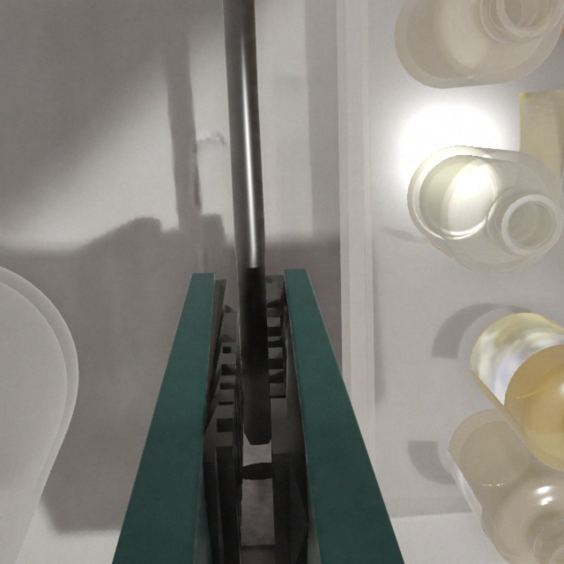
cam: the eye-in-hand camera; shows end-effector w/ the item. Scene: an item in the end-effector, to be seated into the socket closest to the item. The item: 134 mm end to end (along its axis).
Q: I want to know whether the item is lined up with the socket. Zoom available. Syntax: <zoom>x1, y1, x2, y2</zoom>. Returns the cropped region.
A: <zoom>160, 310, 380, 530</zoom>
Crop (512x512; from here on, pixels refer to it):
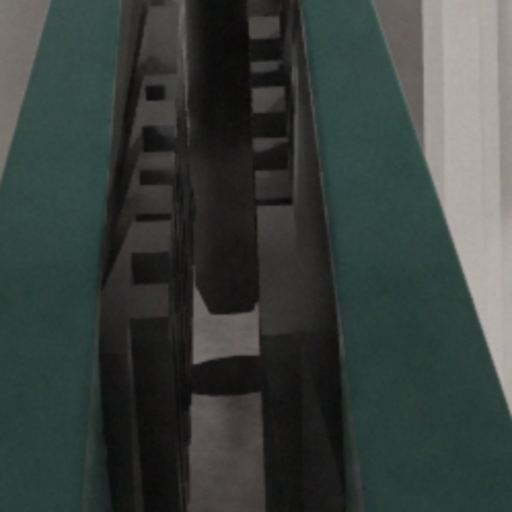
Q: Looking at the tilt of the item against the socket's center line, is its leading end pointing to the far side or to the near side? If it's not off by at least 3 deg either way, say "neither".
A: neither
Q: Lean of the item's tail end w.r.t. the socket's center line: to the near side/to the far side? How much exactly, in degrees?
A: 1 deg to the near side
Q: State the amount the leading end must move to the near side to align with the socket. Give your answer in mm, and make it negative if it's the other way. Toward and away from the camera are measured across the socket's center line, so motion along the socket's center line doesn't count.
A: 6.3
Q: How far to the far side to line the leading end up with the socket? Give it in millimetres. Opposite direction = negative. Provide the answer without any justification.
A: -6.3
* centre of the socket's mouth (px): (236, 375)
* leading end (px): (231, 311)
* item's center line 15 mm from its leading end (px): (224, 149)
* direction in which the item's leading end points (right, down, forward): [0.03, 0.96, 0.27]
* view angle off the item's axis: 61 deg
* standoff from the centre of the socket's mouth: 2.4 mm
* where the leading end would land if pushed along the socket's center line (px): (232, 336)
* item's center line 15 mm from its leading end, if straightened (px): (223, 147)
